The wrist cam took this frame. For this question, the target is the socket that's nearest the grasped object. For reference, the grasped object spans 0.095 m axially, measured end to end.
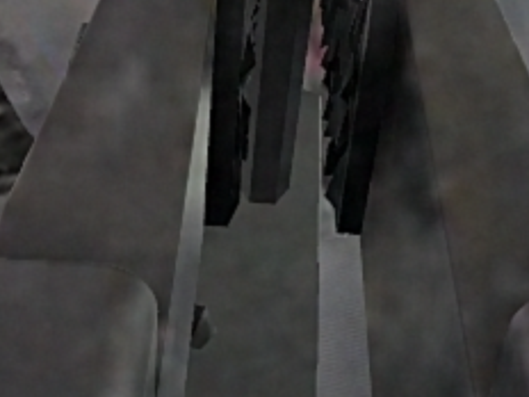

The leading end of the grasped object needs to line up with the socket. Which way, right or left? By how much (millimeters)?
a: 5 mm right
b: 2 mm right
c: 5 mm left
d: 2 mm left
d
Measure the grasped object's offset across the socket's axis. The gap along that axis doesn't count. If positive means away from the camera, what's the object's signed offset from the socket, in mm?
+3 mm
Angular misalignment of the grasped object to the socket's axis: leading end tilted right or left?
right
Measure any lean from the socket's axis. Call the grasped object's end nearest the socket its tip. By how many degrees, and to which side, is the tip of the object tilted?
12° to the right
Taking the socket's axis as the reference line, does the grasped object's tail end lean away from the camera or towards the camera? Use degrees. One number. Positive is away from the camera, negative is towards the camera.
-11
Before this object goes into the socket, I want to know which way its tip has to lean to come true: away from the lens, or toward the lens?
Toward the lens
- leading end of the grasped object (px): (263, 187)
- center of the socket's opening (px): (188, 324)
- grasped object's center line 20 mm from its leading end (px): (272, 95)
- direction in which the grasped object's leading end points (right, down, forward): [-0.15, 0.70, 0.69]
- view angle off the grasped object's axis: 40°
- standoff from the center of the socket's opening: 31 mm
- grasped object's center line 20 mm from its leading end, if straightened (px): (309, 89)
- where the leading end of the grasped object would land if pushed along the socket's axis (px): (202, 317)
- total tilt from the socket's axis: 17°
